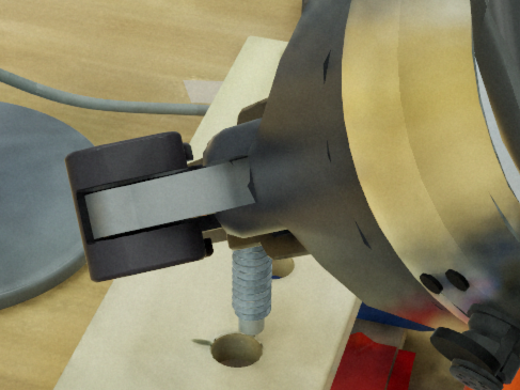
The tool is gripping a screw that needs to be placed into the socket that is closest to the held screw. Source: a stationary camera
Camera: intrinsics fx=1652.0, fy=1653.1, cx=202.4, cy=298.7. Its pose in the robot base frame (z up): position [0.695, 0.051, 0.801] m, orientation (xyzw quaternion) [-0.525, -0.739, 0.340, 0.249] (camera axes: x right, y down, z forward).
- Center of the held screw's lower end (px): (251, 327)
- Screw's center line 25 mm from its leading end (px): (252, 258)
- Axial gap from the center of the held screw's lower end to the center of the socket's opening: 2.9 mm
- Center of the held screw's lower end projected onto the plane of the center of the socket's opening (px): (251, 335)

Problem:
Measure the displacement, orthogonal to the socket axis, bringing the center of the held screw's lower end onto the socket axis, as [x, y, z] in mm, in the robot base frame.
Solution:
[7.0, -2.0, 0.0]

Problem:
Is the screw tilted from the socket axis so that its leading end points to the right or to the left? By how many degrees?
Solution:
Right, 1°

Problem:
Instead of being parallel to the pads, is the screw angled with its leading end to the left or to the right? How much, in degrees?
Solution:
Right, 1°

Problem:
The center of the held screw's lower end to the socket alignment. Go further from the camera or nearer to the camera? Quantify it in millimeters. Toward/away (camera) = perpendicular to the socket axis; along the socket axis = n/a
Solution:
Nearer, 6.1 mm

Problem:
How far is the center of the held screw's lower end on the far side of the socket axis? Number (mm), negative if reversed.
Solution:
6.1

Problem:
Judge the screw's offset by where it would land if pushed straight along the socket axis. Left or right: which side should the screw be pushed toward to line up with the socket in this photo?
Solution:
left

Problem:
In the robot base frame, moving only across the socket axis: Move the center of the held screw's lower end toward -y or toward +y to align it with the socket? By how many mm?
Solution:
-y, 2.0 mm

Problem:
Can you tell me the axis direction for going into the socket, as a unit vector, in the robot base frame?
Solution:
[0.00, 0.00, -1.00]

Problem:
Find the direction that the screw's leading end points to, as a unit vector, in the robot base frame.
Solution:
[0.00, 0.02, -1.00]
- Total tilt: 1°
